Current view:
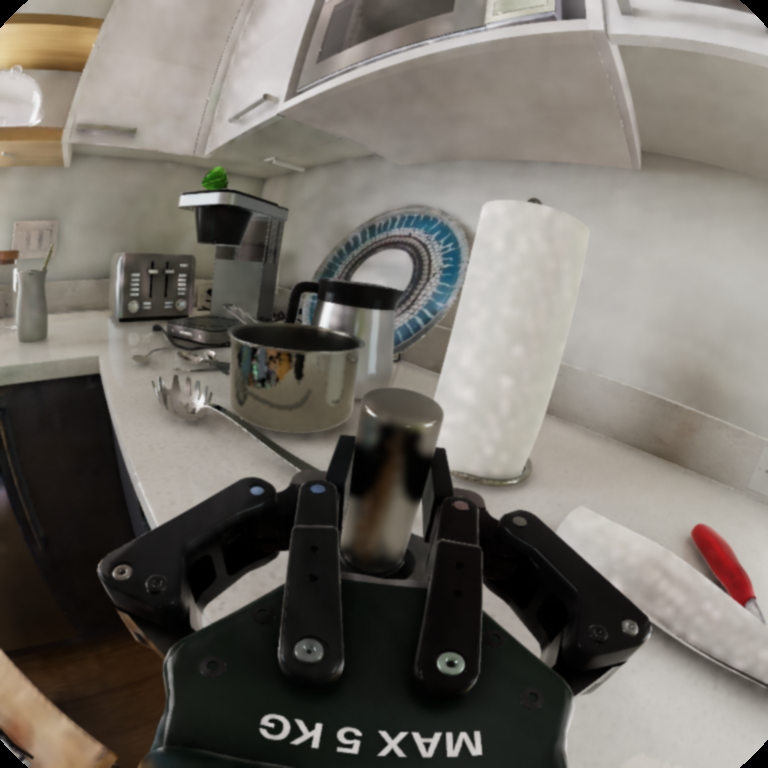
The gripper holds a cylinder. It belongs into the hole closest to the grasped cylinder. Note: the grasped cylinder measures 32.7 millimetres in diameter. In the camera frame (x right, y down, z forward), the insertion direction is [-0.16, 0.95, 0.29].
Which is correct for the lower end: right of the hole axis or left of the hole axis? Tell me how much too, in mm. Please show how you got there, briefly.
Lower end at (371, 552), hole at (382, 559)
Gap along the axis ≈ 3.5 mm
Pushed straight in, it lands at (370, 557)
Its miss has a component of 11.7 px left
Scale that way ≈ 2.03 px/mm
Offset = 11.7 / 2.03 = 5.8 mm
Final answer: left, 5.8 mm
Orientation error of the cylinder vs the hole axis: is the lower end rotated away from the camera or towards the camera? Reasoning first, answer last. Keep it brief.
Lower end at (371, 552)
50 mm back along its center line: (389, 472)
If it were straight, that would be at (388, 466)
The difference has a component of 4.8 px towards the camera
At about 1.19 px/mm, that's 4.8 / 1.19 = 4.0 mm
Its back end leans asin(4.0 / 50) = 5° that way, so its lower end points away from the camera
Final answer: away
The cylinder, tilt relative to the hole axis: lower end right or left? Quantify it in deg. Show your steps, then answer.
Lower end at (371, 552)
50 mm back along its center line: (389, 472)
If it were straight, that would be at (388, 466)
The difference has a component of 1.9 px right
At about 2.42 px/mm, that's 1.9 / 2.42 = 0.8 mm
Its back end leans asin(0.8 / 50) = 1° that way, so its lower end points left
Final answer: left, 1°
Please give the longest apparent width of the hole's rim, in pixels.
68 px
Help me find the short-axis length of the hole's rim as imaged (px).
45 px
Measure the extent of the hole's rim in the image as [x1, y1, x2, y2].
[348, 537, 415, 583]
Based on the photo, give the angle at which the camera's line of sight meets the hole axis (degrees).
46°
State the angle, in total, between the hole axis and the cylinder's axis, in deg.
5°
